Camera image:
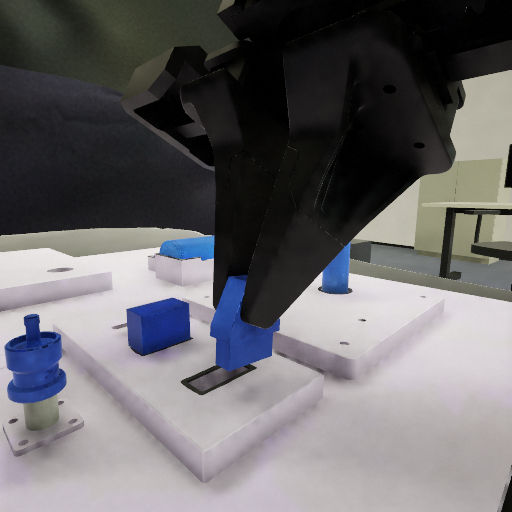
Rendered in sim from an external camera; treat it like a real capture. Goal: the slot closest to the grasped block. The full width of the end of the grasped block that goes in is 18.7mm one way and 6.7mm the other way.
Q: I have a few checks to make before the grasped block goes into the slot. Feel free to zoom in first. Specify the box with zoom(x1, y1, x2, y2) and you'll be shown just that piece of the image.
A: zoom(150, 250, 350, 450)
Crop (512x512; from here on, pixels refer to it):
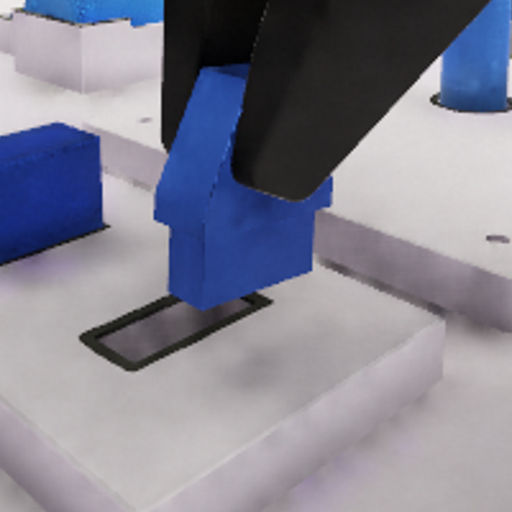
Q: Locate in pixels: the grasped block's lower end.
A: (242, 281)
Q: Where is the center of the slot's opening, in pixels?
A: (178, 318)
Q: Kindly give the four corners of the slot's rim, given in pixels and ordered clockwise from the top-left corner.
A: (91, 337), (215, 280), (258, 302), (133, 364)
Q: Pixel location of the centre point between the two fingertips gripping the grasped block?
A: (241, 183)
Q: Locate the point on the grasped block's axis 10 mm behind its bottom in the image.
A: (246, 202)
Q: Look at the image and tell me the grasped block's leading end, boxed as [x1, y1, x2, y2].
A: [165, 255, 312, 311]
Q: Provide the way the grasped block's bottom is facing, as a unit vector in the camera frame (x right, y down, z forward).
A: [-0.05, 0.99, 0.11]
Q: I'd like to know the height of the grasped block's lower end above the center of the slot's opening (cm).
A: 0.76
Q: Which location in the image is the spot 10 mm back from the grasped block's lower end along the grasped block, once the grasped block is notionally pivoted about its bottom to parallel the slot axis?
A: (241, 204)
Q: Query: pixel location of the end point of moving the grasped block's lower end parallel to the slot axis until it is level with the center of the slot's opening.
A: (242, 338)
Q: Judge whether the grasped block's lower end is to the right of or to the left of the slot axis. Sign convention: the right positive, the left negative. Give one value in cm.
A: 0.81
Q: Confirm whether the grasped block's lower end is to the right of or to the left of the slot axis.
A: right
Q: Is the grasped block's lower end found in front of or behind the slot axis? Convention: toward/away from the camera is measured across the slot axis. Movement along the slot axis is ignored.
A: in front
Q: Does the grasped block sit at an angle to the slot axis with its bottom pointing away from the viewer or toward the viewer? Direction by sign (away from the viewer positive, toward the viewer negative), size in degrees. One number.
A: -3.7
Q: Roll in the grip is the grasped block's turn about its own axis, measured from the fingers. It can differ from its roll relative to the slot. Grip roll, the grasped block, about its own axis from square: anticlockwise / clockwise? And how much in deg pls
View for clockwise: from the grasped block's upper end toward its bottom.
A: 0.0°
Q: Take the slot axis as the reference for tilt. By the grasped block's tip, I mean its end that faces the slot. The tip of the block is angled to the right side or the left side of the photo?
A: It is angled to the left side.
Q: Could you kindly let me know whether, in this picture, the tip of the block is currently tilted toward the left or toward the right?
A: The tip is tilted toward the left.
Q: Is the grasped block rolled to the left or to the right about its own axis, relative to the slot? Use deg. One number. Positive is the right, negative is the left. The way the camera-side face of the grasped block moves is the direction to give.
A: -0.6
